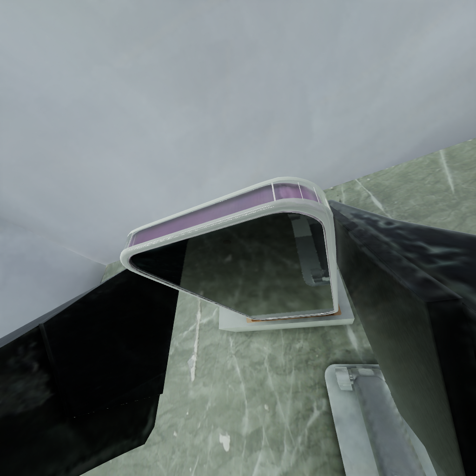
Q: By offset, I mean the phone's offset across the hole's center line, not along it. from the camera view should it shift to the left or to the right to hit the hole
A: to the left

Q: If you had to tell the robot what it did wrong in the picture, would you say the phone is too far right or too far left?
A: I'd say it's too far right.

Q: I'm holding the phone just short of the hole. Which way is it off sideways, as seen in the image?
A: Right.
